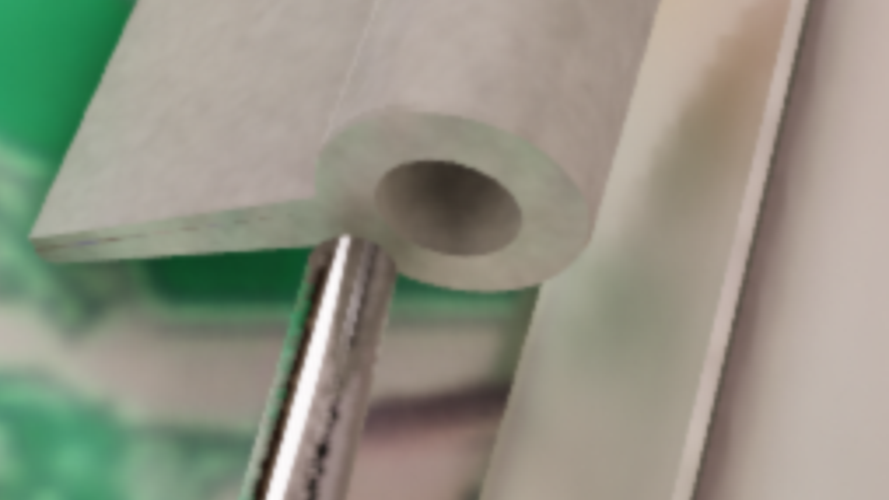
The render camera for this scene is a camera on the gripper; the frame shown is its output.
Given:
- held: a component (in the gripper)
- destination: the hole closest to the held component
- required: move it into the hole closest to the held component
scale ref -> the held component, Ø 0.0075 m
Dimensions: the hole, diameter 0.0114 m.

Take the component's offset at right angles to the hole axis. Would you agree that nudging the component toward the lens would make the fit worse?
No

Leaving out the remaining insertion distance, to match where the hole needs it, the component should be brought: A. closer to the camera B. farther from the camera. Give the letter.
A

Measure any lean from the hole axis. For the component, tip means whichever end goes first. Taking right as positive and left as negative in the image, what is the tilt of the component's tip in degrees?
-4°

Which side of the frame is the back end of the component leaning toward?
Right

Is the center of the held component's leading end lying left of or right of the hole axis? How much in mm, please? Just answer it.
left, 6 mm

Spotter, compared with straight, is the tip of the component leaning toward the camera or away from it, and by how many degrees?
Away from the camera, 14°

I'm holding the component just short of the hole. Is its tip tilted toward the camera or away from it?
Away from the camera.

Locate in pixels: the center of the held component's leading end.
(352, 271)

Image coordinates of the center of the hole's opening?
(446, 211)

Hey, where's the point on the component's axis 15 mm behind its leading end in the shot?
(316, 410)

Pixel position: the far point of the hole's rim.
(430, 250)

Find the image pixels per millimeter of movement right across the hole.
13.2

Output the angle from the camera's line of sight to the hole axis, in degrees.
55 degrees

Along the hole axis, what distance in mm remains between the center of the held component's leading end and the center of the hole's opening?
2 mm

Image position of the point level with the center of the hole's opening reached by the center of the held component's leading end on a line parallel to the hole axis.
(360, 246)
